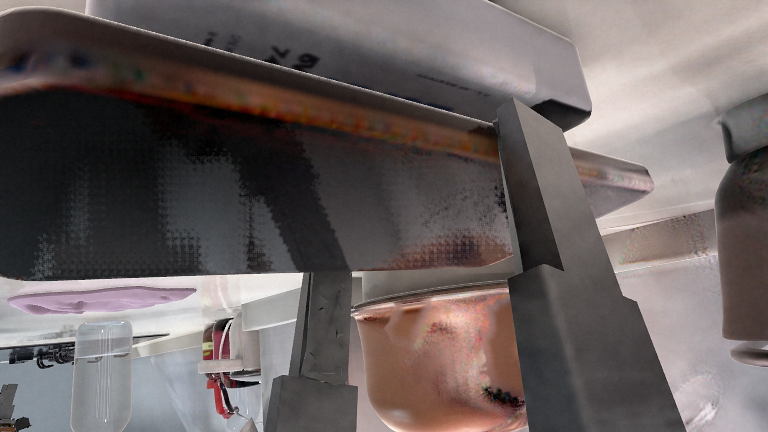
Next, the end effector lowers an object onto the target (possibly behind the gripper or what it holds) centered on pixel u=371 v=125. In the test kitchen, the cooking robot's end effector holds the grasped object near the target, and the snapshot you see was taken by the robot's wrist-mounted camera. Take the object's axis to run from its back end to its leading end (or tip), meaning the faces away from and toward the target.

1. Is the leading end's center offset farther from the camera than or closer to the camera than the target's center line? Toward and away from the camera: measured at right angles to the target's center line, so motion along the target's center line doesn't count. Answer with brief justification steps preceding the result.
Leading end at [386, 196], target at [371, 125]
Gap along the axis ≈ 25.5 mm
Pushed straight on, it lands at [375, 112]
Its miss has a component of 11.9 px closer to the camera
Scale that way ≈ 1.57 px/mm
Offset = 11.9 / 1.57 = 7.6 mm
Final answer: Closer
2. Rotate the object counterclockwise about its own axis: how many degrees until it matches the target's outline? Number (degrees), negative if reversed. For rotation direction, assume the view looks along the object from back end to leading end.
2
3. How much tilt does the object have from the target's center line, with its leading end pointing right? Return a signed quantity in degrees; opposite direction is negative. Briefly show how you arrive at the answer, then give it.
Leading end at [386, 196]
10 mm back along its center line: [394, 230]
If it were straight, that would be at [390, 231]
The difference has a component of 3.4 px right
At about 3.75 px/mm, that's 3.4 / 3.75 = 0.9 mm
Its back end leans asin(0.9 / 10) = 5° that way, so its leading end points left
Final answer: -5
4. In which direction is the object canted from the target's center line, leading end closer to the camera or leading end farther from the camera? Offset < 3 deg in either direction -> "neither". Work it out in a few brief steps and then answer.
Leading end at [386, 196]
10 mm back along its center line: [394, 230]
If it were straight, that would be at [390, 231]
The difference has a component of 0.8 px closer to the camera
At about 0.84 px/mm, that's 0.8 / 0.84 = 1.0 mm
Its back end leans asin(1.0 / 10) = 6° that way, so its leading end points farther from the camera
Final answer: Farther
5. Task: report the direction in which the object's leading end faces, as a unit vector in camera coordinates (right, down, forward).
[-0.21, -0.91, 0.35]
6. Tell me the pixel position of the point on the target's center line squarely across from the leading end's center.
[381, 204]
